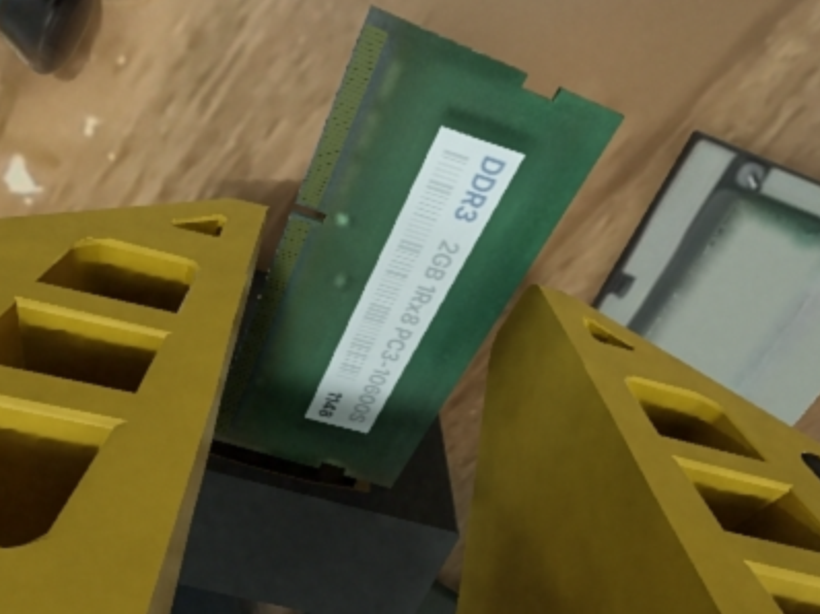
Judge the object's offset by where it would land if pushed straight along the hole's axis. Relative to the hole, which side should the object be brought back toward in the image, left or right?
Left
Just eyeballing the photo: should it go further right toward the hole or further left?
It should go further left.
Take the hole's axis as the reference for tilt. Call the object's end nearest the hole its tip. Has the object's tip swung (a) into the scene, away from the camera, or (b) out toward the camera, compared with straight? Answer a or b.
a
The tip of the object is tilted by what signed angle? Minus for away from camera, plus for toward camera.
-6.9°
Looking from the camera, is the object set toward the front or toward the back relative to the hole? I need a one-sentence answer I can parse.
It is set toward the front.
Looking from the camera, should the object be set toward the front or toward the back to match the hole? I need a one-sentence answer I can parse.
It should be set toward the back.
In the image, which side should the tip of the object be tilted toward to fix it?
Right
